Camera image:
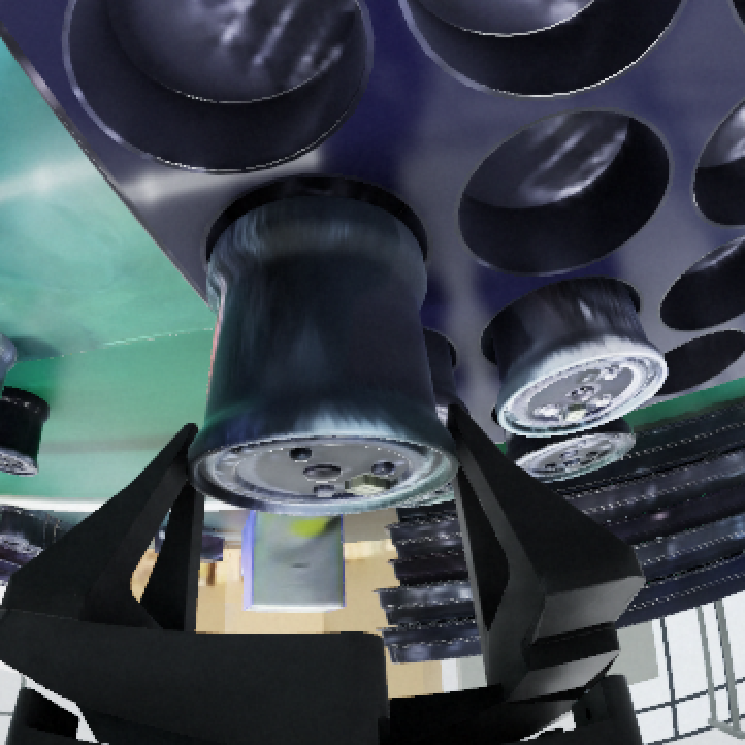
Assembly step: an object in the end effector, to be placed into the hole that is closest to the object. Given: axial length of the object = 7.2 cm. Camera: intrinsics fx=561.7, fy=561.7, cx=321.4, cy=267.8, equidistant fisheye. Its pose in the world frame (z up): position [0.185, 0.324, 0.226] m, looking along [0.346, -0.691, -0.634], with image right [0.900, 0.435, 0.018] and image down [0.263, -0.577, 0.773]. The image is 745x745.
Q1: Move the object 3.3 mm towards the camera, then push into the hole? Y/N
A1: Yes. It's already straight, so go ahead.
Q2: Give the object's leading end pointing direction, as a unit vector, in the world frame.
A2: [-0.01, 0.00, -1.00]
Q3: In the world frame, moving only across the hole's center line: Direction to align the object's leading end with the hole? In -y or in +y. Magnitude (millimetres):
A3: +y, 3.0 mm
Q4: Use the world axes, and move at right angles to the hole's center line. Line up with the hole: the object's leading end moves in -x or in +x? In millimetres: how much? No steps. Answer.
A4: -x, 1.2 mm
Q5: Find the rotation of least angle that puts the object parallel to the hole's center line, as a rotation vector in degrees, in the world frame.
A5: [0, -1, 0]
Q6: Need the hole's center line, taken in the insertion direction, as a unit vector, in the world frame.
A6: [0.00, 0.00, -1.00]
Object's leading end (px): (316, 271)
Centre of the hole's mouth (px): (316, 258)
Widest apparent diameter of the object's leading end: 212 px
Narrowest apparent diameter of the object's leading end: 135 px
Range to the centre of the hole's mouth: 18.5 cm
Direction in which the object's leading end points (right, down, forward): [-0.03, -0.77, 0.63]
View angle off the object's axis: 51°
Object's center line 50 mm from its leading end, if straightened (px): (318, 409)
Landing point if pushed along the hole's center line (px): (316, 265)
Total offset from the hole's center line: 3.3 mm
